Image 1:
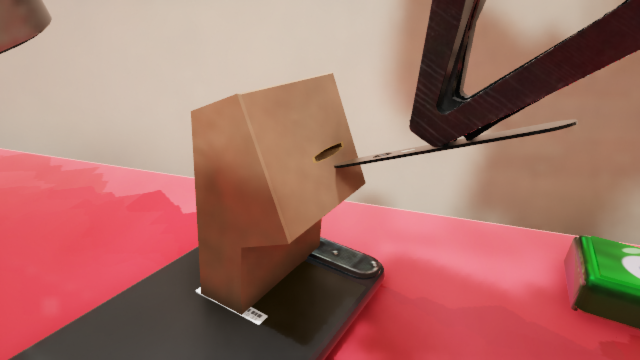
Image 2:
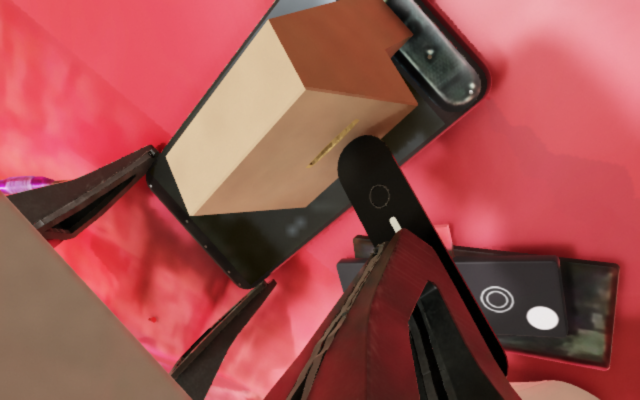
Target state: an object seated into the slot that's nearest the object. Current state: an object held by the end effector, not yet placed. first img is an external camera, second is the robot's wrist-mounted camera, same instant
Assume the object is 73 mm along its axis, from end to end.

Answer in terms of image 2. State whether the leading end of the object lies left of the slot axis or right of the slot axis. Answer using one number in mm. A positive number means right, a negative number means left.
5.0
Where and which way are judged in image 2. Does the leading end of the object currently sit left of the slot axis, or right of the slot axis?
Right
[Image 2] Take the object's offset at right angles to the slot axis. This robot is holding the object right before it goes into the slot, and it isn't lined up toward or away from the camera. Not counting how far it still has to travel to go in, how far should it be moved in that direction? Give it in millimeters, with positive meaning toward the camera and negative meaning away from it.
+3.3 mm
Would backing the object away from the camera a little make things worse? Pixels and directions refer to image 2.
Yes
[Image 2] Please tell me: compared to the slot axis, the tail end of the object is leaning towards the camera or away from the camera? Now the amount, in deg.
Away, 1°
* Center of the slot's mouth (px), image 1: [329, 152]
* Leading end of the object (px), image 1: [338, 164]
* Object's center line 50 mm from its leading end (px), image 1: [483, 138]
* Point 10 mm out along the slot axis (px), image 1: [353, 146]
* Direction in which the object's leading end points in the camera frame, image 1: [-0.81, 0.13, 0.57]
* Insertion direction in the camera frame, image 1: [-0.81, 0.15, 0.57]
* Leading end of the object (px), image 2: [351, 142]
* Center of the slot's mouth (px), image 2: [332, 144]
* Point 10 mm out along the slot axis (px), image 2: [348, 175]
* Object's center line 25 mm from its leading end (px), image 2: [393, 219]
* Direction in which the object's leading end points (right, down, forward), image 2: [-0.43, -0.85, 0.32]
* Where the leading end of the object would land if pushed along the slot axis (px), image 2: [350, 140]
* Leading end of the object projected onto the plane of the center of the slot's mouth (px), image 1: [336, 165]
